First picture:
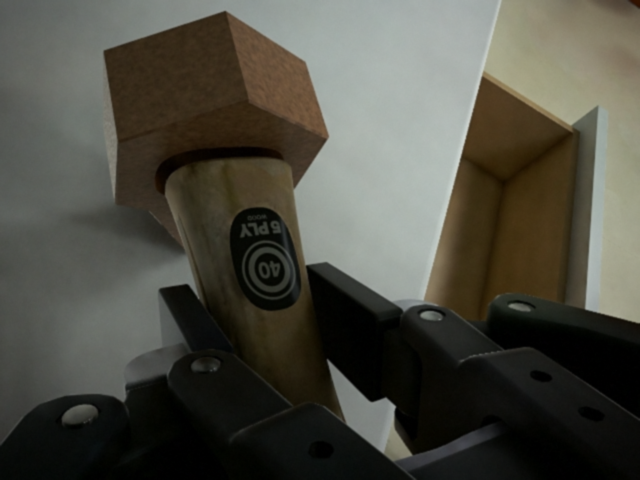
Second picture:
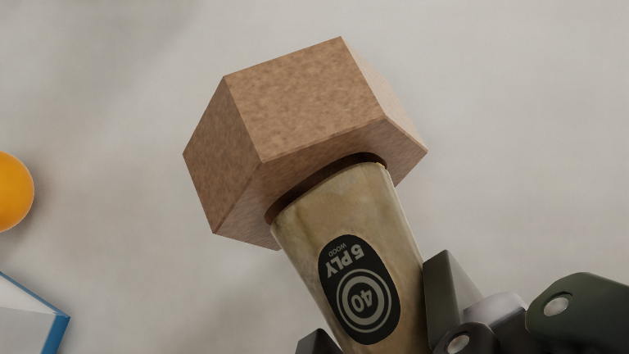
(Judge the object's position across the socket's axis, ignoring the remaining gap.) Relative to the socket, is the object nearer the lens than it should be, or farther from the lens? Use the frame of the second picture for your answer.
Nearer
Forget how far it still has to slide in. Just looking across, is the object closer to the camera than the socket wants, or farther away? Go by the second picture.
closer
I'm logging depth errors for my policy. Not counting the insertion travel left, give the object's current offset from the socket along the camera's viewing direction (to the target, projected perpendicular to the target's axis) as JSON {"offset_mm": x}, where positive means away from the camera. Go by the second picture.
{"offset_mm": -3.1}
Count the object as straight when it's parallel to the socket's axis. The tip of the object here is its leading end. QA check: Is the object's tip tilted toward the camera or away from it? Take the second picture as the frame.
The tip is tilted 2° toward the camera.
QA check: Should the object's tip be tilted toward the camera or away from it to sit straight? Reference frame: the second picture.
The tip should be tilted 2° away from the camera.
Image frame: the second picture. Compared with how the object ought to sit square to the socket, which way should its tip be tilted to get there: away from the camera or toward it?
Away from the camera
